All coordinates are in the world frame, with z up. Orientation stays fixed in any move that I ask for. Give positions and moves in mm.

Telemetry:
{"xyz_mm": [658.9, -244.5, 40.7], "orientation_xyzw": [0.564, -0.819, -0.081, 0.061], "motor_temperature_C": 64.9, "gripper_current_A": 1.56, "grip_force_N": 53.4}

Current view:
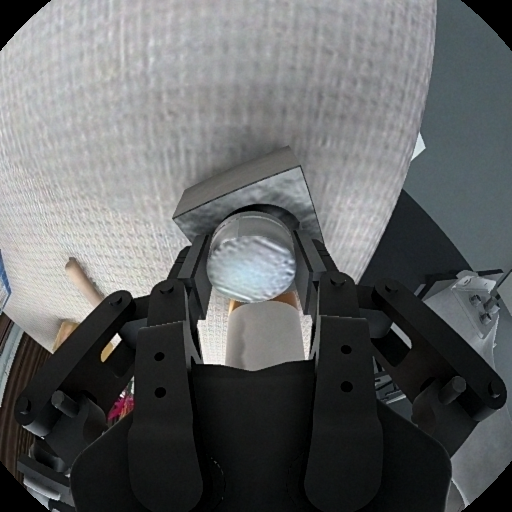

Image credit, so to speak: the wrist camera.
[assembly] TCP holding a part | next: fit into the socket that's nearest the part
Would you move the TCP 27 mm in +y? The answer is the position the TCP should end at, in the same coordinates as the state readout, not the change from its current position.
[658.9, -217.5, 40.7]
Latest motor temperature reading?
64.9 C
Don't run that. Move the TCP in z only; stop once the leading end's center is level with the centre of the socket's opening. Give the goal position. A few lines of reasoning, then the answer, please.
Now at [658.9, -244.5, 40.7]
Move by [0.0, 0.0, -4.9]
x: 658.9 + 0.0 = 658.9
y: -244.5 + 0.0 = -244.5
z: 40.7 - 4.9 = 35.8
Answer: [658.9, -244.5, 35.8]
